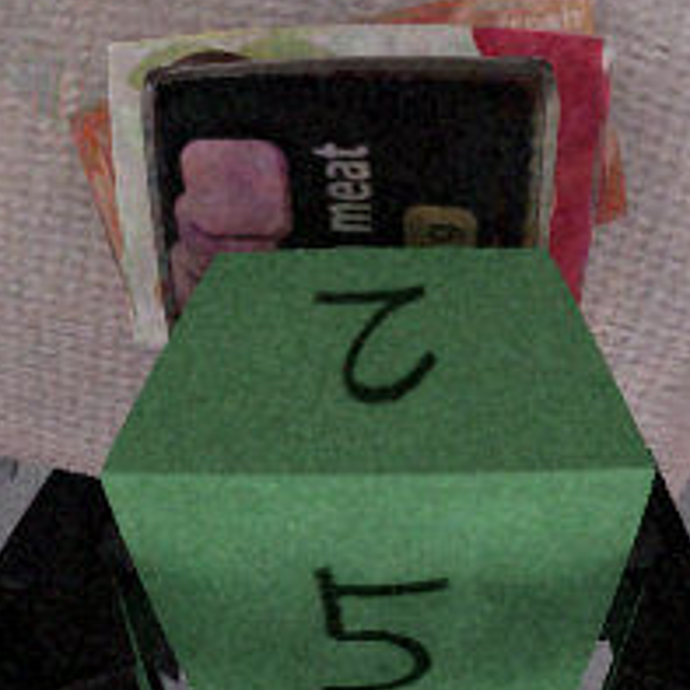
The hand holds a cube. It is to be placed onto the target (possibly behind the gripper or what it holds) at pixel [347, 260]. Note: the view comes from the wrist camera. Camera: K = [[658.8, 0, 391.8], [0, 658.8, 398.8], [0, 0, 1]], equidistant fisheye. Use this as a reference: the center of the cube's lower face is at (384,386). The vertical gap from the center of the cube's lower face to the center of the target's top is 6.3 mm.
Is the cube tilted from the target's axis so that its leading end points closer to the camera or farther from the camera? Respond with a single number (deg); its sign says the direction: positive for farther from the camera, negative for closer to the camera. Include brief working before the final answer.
If it were straight, the cube would be seen about 29° from end-on
It's seen about 34° from end-on
Its tail end leans 34 - 29 = 5° farther from the camera, so its leading end points closer to the camera
So: -5
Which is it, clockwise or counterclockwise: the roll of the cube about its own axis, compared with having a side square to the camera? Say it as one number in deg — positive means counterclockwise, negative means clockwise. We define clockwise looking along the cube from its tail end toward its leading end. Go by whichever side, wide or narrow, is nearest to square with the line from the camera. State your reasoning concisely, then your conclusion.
Across its leading end, its midline runs from (237,388) to (532,384)
Square to the camera, that would run from (237,384) to (532,388)
So it's rolled about 2° counterclockwise
So: 2
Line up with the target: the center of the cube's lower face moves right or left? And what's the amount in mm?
left, 11.6 mm
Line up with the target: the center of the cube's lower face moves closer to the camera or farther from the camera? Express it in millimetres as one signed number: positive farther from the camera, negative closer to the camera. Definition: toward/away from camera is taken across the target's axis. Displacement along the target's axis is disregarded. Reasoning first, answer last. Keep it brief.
Leading end at (384,386), target at (347,260)
Gap along the axis ≈ 6.3 mm
Pushed straight on, it lands at (385,373)
Its miss has a component of 108.3 px farther from the camera
Scale that way ≈ 3.99 px/mm
Offset = 108.3 / 3.99 = 27.1 mm
So: -27.1
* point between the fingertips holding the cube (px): (383,448)
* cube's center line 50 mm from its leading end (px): (382,550)
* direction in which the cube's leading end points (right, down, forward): [0.00, -0.58, 0.82]
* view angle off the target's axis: 19 degrees
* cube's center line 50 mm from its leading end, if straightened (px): (378,532)
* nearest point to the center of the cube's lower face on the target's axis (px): (344,269)
